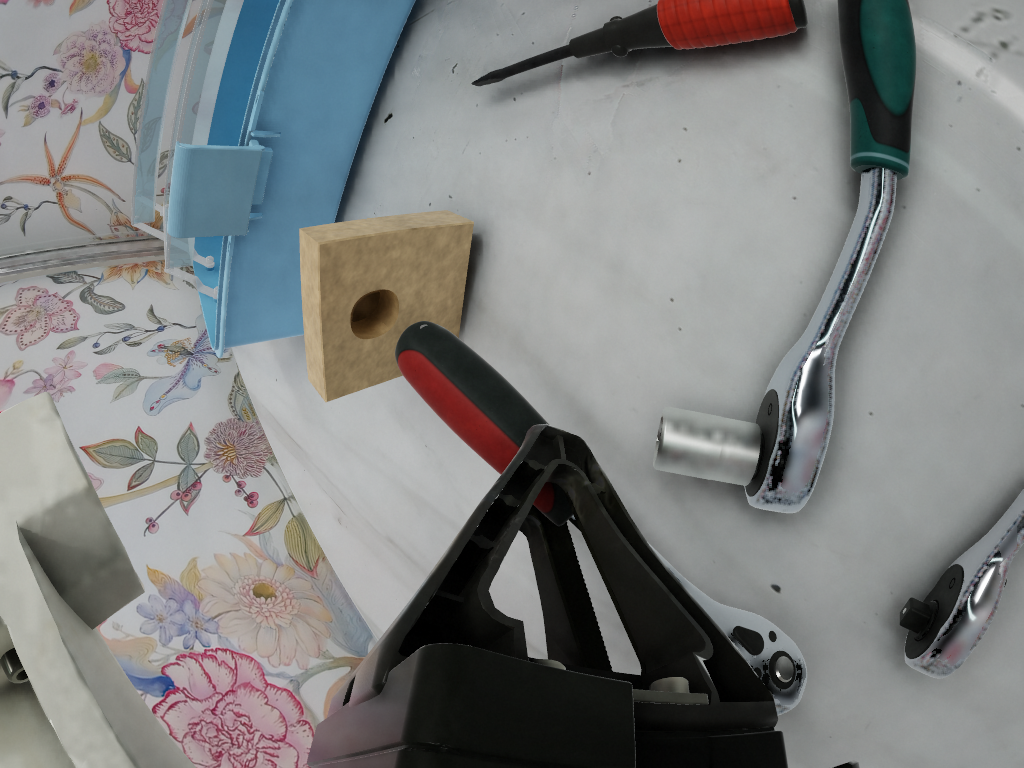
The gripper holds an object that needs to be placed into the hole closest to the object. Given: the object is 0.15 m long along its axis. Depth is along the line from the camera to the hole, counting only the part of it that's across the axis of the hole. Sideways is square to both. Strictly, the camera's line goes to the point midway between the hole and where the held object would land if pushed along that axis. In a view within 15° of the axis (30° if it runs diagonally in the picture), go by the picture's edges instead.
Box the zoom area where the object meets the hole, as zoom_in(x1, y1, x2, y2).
zoom_in(250, 160, 610, 520)
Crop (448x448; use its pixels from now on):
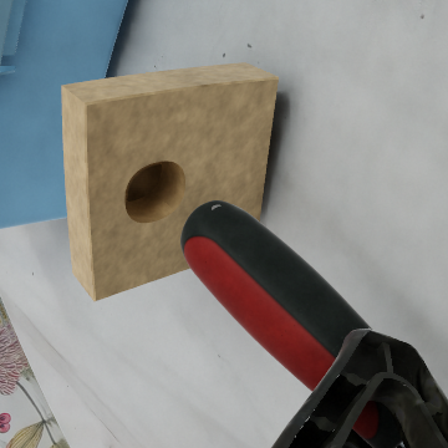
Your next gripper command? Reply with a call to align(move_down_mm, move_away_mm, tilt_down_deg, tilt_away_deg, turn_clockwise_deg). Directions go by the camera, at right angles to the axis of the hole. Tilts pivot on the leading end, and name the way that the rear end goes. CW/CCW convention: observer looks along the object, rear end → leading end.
align(1.8, 12.7, -5, -16, 0)
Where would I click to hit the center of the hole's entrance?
(155, 192)
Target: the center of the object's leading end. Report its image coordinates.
(197, 218)
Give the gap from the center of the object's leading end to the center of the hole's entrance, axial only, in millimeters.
33.6 mm
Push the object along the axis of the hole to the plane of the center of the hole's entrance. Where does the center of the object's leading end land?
(133, 164)
